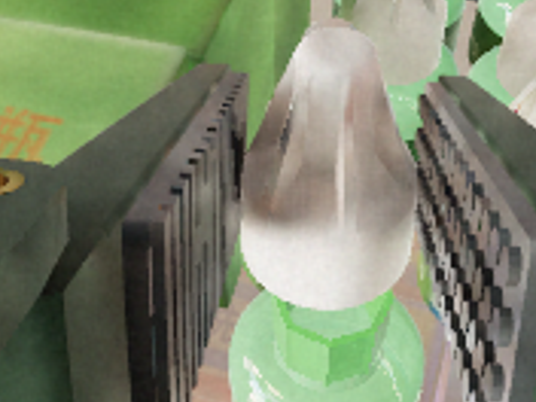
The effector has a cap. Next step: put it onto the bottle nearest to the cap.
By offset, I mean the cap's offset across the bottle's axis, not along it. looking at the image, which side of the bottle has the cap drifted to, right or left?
left

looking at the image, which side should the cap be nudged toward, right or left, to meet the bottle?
right

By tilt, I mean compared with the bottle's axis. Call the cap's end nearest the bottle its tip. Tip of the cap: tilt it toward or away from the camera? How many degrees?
Away, 4°

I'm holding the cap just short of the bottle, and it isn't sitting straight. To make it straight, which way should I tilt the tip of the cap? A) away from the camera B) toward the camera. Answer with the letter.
A
